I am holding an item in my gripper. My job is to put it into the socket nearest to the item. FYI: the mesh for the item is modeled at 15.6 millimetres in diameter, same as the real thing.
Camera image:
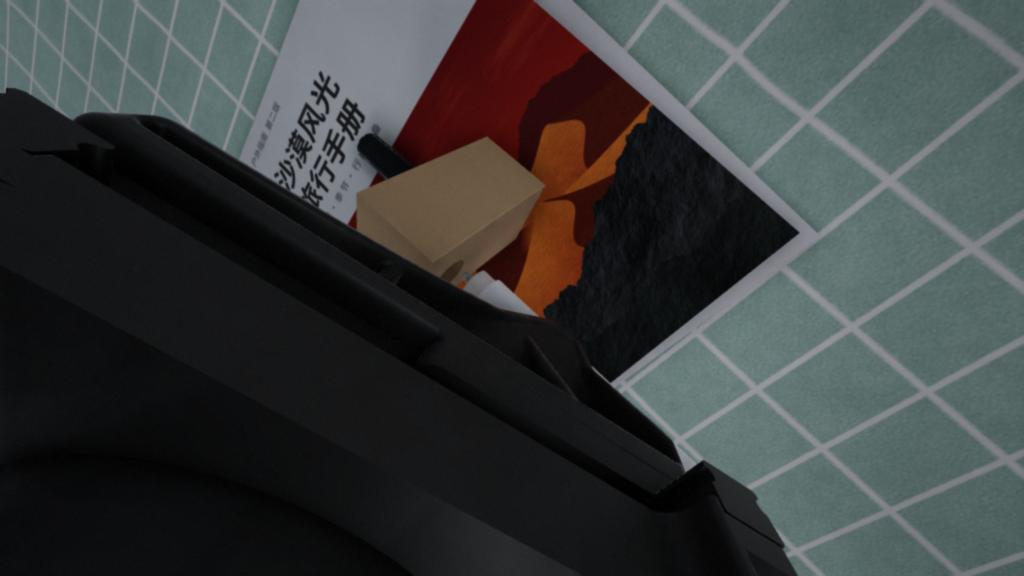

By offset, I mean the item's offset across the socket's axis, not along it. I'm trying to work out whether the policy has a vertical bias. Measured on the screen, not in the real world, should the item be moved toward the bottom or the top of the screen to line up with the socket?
Bottom

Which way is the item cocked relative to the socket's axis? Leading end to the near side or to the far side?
far side

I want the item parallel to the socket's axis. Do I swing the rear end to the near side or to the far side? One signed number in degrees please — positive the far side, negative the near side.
6

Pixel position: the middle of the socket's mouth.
(449, 275)

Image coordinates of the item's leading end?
(463, 273)

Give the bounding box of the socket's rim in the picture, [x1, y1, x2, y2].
[434, 259, 463, 290]

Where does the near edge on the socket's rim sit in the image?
(444, 271)

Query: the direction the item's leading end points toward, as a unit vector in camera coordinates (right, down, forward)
[-0.72, -0.66, 0.22]

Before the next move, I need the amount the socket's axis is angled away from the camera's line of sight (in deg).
74 degrees

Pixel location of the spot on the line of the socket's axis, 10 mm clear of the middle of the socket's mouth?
(467, 292)

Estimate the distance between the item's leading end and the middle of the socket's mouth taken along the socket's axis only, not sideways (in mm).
3 mm

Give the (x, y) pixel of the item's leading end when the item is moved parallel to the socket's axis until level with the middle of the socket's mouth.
(458, 268)

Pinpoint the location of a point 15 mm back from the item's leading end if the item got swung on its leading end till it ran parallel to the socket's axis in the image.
(490, 297)

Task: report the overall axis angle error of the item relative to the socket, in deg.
6 degrees
